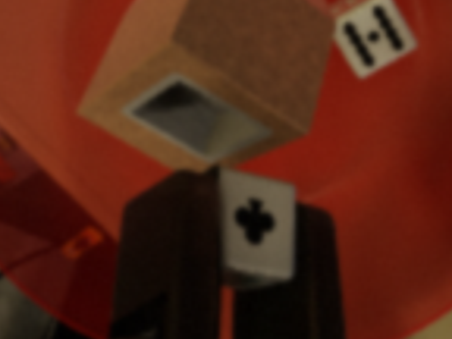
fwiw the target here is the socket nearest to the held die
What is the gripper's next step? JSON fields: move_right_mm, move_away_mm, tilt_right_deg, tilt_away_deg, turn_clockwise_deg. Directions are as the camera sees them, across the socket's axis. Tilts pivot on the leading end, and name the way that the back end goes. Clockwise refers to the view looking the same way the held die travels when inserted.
{"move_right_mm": -10.0, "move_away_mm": -2.3, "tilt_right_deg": -12, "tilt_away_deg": -8, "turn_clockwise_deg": 6}
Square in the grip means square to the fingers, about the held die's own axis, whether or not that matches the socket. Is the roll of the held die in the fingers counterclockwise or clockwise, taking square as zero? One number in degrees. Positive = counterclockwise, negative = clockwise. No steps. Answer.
6
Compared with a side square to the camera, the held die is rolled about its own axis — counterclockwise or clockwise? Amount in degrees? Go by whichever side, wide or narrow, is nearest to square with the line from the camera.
27 degrees clockwise
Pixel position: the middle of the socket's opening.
(194, 121)
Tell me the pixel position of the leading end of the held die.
(233, 183)
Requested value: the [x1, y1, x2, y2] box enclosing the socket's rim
[130, 78, 261, 158]
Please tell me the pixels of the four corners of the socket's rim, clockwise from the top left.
(130, 112), (181, 78), (261, 131), (205, 158)
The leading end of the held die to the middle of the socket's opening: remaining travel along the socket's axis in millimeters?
7.8 mm
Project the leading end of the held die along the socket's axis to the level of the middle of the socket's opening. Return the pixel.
(245, 146)
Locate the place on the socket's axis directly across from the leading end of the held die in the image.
(180, 159)
